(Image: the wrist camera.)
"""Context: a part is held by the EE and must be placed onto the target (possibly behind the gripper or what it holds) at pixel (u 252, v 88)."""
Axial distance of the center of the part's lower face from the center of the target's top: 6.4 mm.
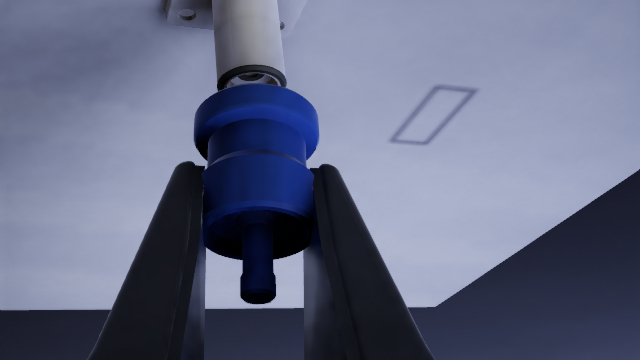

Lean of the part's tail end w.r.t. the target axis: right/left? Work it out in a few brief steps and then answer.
Leading end at (256, 119)
20 mm back along its center line: (258, 282)
If it were straight, that would be at (271, 288)
The difference has a component of 13.0 px left
At about 9.99 px/mm, that's 13.0 / 9.99 = 1.3 mm
Its tail end leans asin(1.3 / 20) = 4° that way, so its leading end points right
=> left
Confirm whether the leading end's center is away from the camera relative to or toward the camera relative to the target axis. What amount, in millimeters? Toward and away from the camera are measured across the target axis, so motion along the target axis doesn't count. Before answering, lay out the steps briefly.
Leading end at (256, 119), target at (252, 88)
Gap along the axis ≈ 6.4 mm
Pushed straight on, it lands at (252, 73)
Its miss has a component of 15.4 px toward the camera
Scale that way ≈ 4.72 px/mm
Offset = 15.4 / 4.72 = 3.3 mm
=> toward, 3.3 mm
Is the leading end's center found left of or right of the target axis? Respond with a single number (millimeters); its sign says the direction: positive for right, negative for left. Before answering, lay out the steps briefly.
Leading end at (256, 119), target at (252, 88)
Gap along the axis ≈ 6.4 mm
Pushed straight on, it lands at (252, 73)
Its miss has a component of 1.7 px right
Scale that way ≈ 8.45 px/mm
Offset = 1.7 / 8.45 = 0.2 mm
=> 0.2
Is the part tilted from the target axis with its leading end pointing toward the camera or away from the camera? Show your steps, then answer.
Leading end at (256, 119)
20 mm back along its center line: (258, 282)
If it were straight, that would be at (271, 288)
The difference has a component of 6.3 px toward the camera
At about 3.17 px/mm, that's 6.3 / 3.17 = 2.0 mm
Its tail end leans asin(2.0 / 20) = 6° that way, so its leading end points away from the camera
=> away
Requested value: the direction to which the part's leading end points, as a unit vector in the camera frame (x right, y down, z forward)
[-0.05, -0.85, 0.53]
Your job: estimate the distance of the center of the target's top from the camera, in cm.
9.3 cm
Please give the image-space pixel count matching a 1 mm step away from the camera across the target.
4.6
